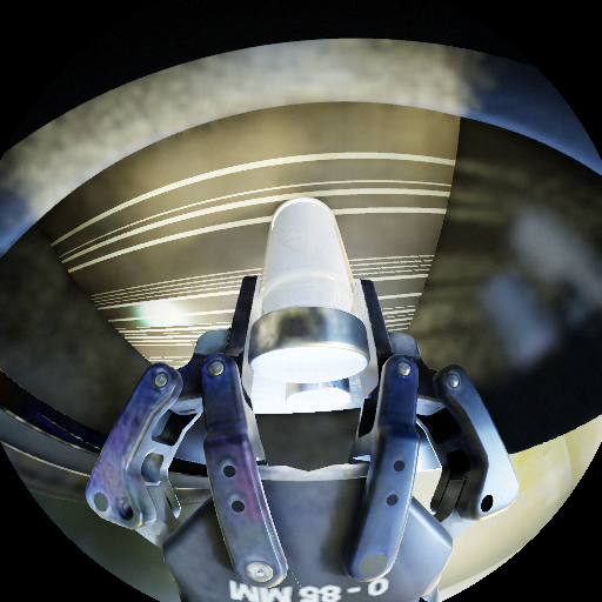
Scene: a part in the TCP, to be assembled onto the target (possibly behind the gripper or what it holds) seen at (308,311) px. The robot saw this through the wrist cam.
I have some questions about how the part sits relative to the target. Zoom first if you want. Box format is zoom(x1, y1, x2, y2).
zoom(210, 210, 400, 400)
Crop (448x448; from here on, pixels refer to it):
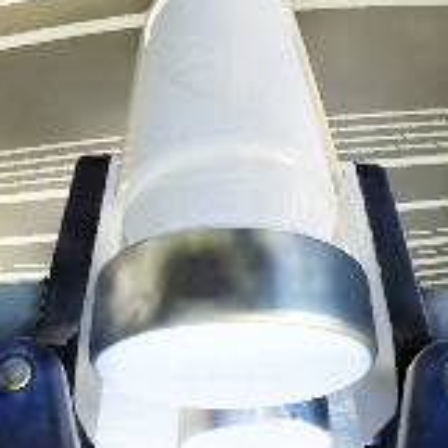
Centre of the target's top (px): [231, 239]
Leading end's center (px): [231, 296]
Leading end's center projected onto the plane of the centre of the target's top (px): [228, 239]

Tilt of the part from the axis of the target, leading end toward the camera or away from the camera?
Toward

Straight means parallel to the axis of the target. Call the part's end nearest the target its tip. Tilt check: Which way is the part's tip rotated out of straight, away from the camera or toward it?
The tip is rotated 9° toward the camera.
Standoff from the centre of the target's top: 12 mm
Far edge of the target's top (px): [234, 304]

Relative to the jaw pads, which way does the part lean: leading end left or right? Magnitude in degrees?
Left, 1°
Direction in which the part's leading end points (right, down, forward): [-0.01, -0.83, 0.56]
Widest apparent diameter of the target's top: 235 px
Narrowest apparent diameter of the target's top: 153 px
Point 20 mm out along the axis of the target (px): [236, 337]
